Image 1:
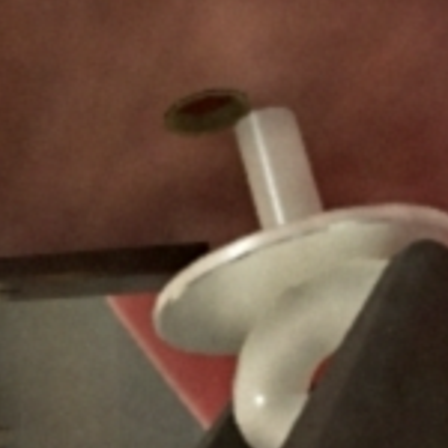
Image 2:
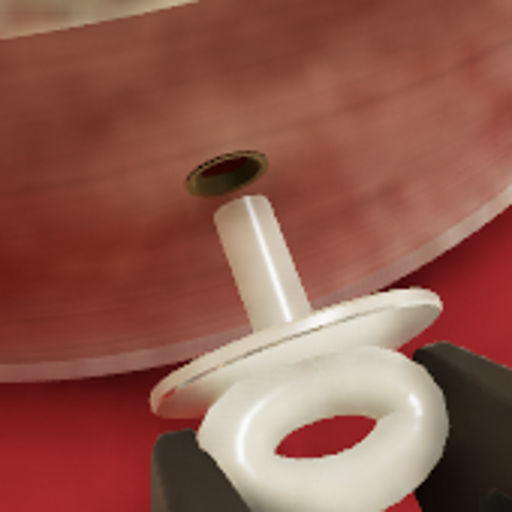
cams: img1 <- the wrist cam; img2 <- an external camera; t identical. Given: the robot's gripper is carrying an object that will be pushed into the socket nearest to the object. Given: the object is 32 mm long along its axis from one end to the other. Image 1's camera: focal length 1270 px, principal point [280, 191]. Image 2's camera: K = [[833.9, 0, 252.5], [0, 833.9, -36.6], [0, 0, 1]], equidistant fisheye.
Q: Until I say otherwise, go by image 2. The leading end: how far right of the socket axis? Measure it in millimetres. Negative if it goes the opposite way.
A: 0.2

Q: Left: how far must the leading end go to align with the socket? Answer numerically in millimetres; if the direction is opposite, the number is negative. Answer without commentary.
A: 0.2

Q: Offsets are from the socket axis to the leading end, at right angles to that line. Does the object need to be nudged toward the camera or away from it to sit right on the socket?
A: Toward it
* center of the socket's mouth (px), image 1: [208, 115]
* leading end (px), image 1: [264, 123]
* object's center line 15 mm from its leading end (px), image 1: [308, 275]
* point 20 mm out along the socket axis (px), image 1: [262, 324]
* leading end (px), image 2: [240, 209]
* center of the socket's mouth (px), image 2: [227, 176]
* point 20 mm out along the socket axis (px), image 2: [300, 379]
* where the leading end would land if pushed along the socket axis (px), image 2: [236, 195]
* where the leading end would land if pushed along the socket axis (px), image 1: [260, 109]

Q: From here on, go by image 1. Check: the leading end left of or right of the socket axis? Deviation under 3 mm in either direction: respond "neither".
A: right

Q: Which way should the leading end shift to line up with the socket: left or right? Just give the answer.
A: left
